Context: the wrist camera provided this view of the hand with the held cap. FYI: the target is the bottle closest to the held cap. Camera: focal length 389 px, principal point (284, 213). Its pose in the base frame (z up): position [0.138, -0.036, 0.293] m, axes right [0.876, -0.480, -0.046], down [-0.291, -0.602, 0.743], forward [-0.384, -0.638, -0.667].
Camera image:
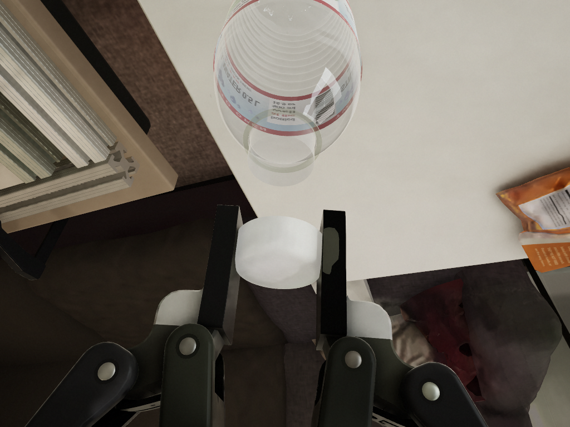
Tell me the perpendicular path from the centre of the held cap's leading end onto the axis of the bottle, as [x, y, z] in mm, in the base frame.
[5.9, 12.8, 0.0]
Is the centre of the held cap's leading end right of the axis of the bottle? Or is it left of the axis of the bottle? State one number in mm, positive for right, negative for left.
1.8
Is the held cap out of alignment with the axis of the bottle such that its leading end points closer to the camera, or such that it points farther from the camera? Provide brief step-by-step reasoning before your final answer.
Leading end at (280, 239)
10 mm back along its center line: (278, 267)
If it were straight, that would be at (278, 265)
The difference has a component of 2.3 px farther from the camera
At about 1.84 px/mm, that's 2.3 / 1.84 = 1.2 mm
Its rear end leans asin(1.2 / 10) = 7° that way, so its leading end points closer to the camera
Answer: closer
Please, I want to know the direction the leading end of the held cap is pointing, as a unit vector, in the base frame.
[0.08, 0.10, -0.99]
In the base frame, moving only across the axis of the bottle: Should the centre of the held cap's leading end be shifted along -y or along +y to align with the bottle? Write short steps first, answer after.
Move right ≈ -1.8 mm, along [0.85, -0.53, 0.00]
Move farther from the camera ≈ -14.0 mm, along [-0.53, -0.85, 0.00]
y: -1.8 × -0.53 + -14.0 × -0.85 = 12.9 mm
Answer: +y
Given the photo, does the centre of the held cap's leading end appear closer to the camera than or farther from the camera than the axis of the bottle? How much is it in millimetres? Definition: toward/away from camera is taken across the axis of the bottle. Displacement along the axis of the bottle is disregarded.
14.0 mm farther
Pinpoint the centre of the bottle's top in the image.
(280, 162)
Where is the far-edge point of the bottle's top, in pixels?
(279, 186)
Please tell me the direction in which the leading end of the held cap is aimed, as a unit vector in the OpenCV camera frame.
[0.07, -0.82, 0.57]
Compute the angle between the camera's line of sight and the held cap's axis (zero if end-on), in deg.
59
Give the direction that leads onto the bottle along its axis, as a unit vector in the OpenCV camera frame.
[0.05, -0.74, 0.67]
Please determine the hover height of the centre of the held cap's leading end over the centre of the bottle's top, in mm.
21.6
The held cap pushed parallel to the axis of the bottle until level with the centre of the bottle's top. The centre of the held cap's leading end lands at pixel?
(283, 192)
